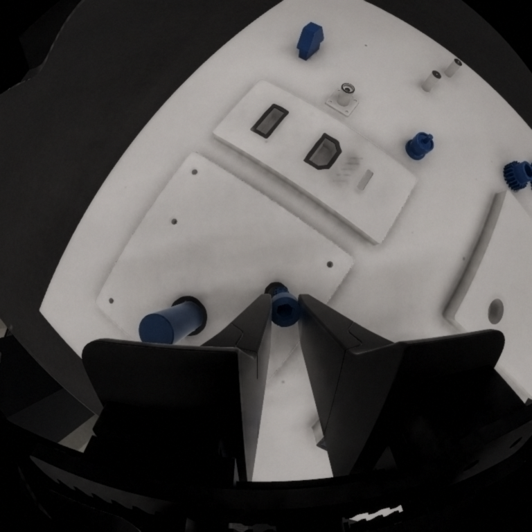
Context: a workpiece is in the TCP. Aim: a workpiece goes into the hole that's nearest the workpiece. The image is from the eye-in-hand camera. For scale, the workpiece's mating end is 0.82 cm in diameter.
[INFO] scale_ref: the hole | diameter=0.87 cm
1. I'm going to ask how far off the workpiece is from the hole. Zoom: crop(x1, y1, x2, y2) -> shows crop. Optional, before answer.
crop(230, 260, 330, 360)
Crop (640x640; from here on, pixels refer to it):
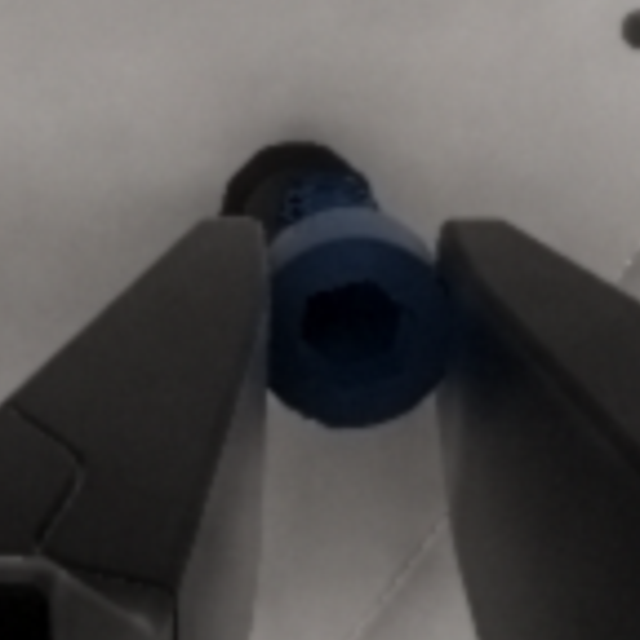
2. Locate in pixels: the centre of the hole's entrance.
(298, 221)
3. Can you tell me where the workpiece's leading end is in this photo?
(327, 221)
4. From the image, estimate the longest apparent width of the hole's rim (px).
109
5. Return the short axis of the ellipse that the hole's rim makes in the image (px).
107
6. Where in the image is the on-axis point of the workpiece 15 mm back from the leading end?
(339, 275)
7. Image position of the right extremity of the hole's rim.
(353, 221)
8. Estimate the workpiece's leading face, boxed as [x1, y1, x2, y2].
[275, 170, 379, 271]
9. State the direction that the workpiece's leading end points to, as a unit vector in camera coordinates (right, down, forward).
[0.00, -0.15, 0.99]
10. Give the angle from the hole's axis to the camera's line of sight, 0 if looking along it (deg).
4.7
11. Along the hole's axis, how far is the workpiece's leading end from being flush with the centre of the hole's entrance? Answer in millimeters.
Hard to tell when looking along the axis: roughly 0 to 11 mm. A side view would help.
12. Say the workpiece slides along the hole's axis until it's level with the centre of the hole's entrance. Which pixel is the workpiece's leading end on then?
(325, 216)
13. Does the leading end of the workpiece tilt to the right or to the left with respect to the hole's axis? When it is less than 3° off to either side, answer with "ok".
ok
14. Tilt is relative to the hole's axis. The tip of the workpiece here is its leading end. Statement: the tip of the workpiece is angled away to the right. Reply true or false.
false
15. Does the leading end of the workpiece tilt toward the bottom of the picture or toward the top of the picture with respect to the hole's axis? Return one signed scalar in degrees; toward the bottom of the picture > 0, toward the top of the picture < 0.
-10.1
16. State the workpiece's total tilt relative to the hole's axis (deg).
10.3
